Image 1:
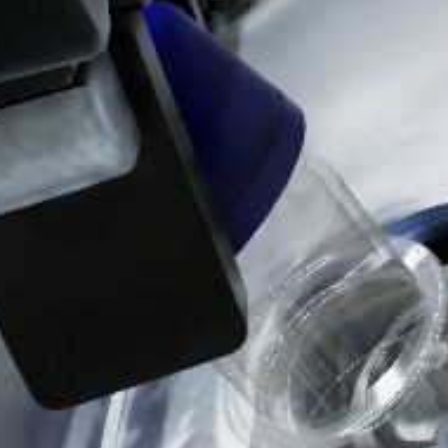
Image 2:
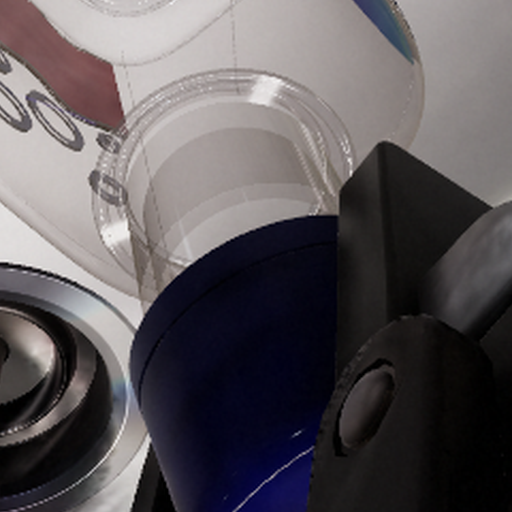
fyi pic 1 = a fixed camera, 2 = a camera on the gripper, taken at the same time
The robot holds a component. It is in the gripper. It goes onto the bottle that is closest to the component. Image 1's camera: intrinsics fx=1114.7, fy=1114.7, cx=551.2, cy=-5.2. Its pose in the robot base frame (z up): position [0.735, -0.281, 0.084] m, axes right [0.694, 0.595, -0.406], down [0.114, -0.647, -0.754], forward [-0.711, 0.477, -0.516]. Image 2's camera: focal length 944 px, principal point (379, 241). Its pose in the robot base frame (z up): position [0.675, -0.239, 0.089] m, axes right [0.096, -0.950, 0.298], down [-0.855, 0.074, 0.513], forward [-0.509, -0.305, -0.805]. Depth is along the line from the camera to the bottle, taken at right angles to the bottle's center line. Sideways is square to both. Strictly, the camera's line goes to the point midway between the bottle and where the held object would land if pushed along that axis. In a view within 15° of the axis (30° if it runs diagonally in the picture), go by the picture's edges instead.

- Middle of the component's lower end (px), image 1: (210, 209)
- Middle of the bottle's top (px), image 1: (245, 232)
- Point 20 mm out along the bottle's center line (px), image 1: (145, 115)
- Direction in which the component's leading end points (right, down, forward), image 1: [0.62, 0.65, 0.43]
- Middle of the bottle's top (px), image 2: (265, 289)
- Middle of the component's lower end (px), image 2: (280, 330)
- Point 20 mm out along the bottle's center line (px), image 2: (310, 416)
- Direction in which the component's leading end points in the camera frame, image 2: [-0.42, -0.65, 0.63]
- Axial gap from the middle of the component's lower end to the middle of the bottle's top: 4 mm
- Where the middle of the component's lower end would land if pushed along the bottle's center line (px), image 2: (272, 305)
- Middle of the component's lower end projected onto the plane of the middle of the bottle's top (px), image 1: (231, 233)

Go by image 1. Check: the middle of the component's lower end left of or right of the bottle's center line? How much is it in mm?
1 mm left

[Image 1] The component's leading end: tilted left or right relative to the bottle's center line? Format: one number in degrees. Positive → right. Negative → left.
11

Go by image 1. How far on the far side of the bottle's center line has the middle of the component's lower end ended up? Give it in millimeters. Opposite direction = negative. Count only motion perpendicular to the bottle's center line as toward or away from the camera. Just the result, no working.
2

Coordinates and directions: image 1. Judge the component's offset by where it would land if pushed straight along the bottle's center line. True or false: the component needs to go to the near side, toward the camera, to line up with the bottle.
True

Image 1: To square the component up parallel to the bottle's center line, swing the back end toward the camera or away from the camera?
Toward

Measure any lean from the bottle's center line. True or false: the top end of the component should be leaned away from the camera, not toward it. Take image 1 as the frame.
False

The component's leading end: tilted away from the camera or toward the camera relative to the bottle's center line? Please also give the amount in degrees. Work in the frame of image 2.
14° toward

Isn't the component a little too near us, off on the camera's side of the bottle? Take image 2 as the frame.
No
